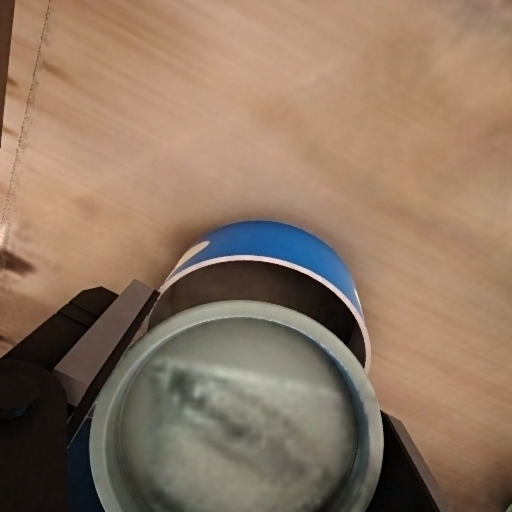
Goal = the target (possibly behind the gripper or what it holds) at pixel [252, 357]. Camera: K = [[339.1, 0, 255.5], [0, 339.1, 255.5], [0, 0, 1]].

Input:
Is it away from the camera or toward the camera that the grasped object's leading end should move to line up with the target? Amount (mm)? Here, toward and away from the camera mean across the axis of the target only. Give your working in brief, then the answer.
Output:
Leading end at (239, 427), target at (252, 357)
Gap along the axis ≈ 14.6 mm
Pushed straight in, it lands at (247, 382)
Its miss has a component of 25.5 px away from the camera
Scale that way ≈ 2.64 px/mm
Offset = 25.5 / 2.64 = 9.7 mm
Answer: 9.7 mm toward

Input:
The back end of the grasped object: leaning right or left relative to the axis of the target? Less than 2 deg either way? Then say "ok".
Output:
right

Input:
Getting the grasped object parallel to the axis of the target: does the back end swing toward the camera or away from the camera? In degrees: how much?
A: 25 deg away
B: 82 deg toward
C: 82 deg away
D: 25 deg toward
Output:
A
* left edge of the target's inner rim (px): (146, 336)
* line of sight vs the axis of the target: 44 deg
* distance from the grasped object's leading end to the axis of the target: 9.7 mm
